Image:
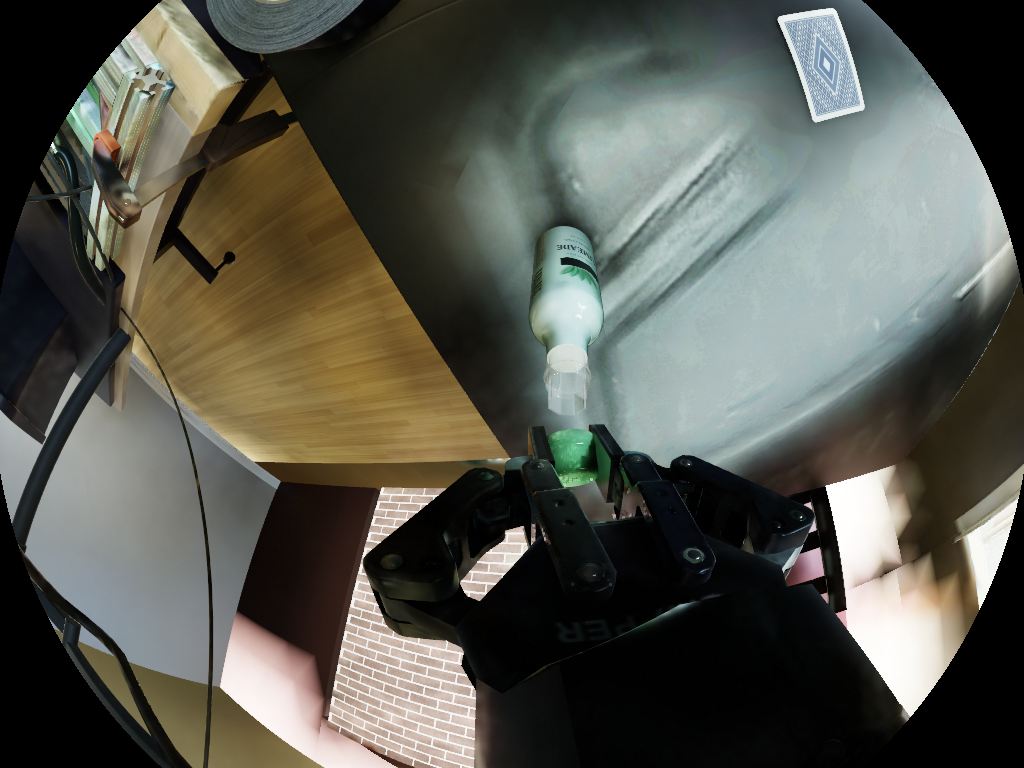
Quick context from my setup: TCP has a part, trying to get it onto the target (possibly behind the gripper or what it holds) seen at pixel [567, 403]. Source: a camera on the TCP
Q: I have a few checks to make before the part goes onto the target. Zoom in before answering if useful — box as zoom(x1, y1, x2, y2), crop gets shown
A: zoom(490, 340, 650, 500)
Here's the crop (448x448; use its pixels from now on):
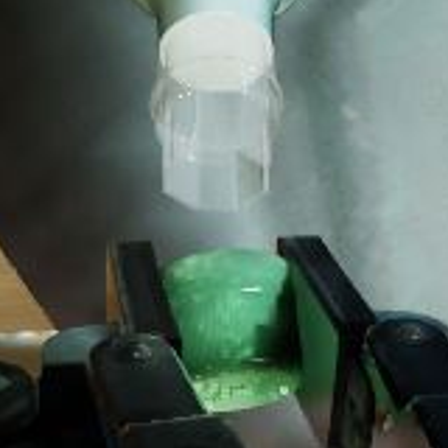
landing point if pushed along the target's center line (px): (217, 177)
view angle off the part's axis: 68 deg
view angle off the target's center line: 53 deg
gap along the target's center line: 0.022 m
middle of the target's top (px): (216, 179)
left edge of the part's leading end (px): (142, 289)
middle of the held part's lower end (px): (216, 280)

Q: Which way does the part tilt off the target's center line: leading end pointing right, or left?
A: left

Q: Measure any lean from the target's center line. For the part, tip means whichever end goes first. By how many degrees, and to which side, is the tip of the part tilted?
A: 8° to the left
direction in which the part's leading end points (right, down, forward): [-0.06, -0.85, 0.53]
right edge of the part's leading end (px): (291, 270)
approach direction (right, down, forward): [0.09, -0.76, 0.64]

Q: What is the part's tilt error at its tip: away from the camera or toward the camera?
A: The tip is off by 9° toward the camera.

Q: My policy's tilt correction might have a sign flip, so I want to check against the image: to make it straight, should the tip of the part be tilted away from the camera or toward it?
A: The tip should be tilted away from the camera.
